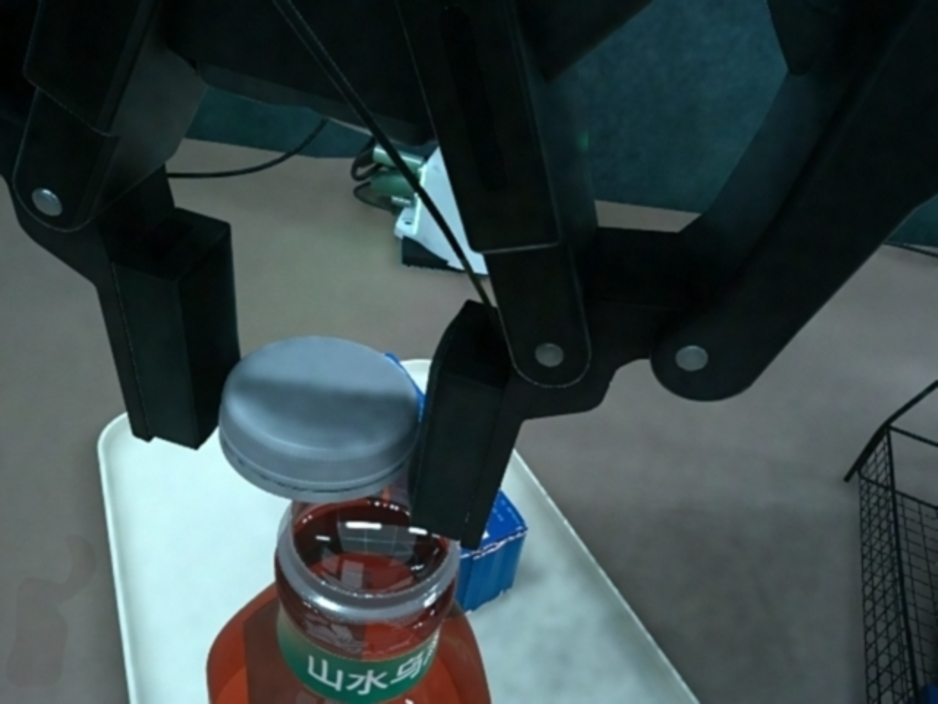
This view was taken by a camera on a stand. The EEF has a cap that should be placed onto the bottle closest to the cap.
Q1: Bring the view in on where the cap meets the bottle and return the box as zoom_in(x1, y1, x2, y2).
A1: zoom_in(80, 254, 530, 704)
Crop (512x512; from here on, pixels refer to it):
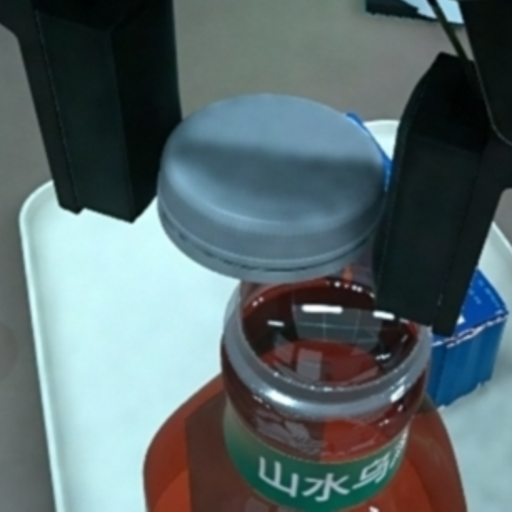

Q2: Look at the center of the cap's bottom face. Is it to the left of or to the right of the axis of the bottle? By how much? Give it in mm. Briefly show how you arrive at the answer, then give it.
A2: Leading end at x=272, y=202, bottle at x=337, y=273
Gap along the axis ≈ 9.6 mm
Pushed straight on, it lands at x=270, y=238
Its miss has a component of 69.4 px to the left
Scale that way ≈ 5.36 px/mm
Offset = 69.4 / 5.36 = 12.9 mm
So: 12.9 mm left

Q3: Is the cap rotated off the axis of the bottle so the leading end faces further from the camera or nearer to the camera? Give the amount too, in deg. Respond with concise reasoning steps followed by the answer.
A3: Leading end at x=272, y=202
10 mm back along its center line: x=278, y=160
If it were straight, that would be at x=275, y=161
The difference has a component of 1.6 px further from the camera
At about 3.75 px/mm, that's 1.6 / 3.75 = 0.4 mm
Its top leans asin(0.4 / 10) = 2° that way, so its leading end points nearer to the camera
So: 2° nearer

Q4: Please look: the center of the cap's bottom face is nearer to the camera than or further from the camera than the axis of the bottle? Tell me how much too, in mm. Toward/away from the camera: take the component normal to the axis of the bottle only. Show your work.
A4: Leading end at x=272, y=202, bottle at x=337, y=273
Gap along the axis ≈ 9.6 mm
Pushed straight on, it lands at x=270, y=238
Its miss has a component of 30.7 px further from the camera
Scale that way ≈ 4.0 px/mm
Offset = 30.7 / 4.0 = 7.7 mm
So: 7.7 mm further

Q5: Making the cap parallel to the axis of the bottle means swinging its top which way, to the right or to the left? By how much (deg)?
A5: 3° left

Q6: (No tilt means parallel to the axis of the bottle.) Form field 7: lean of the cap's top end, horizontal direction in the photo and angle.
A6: Right, 3°
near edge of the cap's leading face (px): x=260, y=284
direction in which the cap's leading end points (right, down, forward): [-0.22, 0.81, 0.54]
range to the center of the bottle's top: 14.8 cm
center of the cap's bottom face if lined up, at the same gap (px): x=341, y=237
